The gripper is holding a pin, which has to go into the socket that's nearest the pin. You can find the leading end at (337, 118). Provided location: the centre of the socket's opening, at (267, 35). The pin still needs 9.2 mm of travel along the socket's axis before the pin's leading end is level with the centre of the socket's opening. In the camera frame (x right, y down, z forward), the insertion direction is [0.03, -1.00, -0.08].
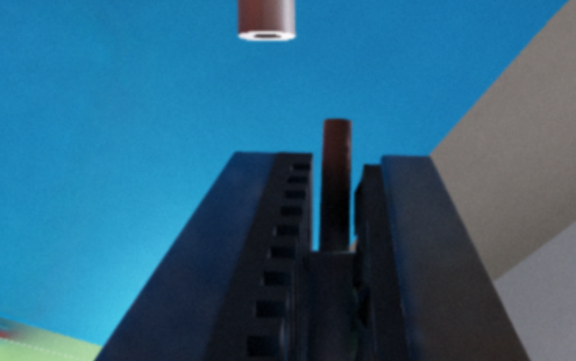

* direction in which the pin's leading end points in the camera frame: [0.03, -1.00, 0.03]
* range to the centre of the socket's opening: 7.3 cm
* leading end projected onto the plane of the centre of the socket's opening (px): (340, 34)
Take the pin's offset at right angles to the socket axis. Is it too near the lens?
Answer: Yes
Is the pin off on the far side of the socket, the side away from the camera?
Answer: No
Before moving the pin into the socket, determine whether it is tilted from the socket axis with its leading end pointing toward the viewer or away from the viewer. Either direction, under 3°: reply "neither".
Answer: away
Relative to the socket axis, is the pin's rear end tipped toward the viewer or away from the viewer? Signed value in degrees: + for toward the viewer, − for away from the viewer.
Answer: 6
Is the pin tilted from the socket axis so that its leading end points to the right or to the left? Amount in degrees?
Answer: 0°
